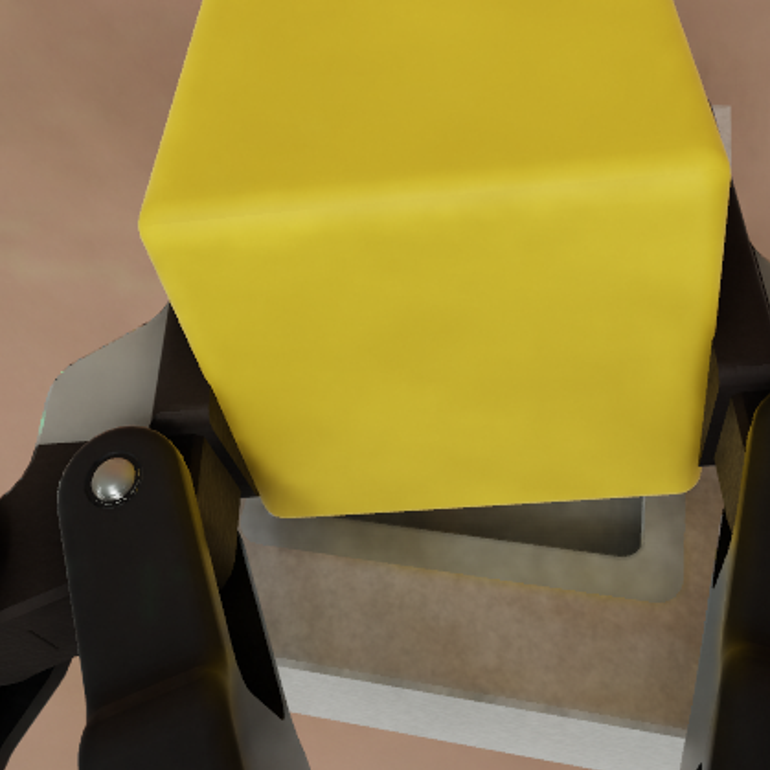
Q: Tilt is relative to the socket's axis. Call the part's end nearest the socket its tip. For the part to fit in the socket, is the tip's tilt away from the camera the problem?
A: No

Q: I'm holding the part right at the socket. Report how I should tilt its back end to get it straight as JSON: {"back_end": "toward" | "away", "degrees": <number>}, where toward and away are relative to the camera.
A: {"back_end": "toward", "degrees": 8}

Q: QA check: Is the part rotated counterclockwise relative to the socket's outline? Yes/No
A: Yes

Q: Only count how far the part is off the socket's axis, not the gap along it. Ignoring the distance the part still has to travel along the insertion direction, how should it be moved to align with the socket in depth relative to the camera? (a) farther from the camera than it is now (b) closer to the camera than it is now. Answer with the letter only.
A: a

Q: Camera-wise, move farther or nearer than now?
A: Farther

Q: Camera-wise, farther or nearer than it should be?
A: Nearer
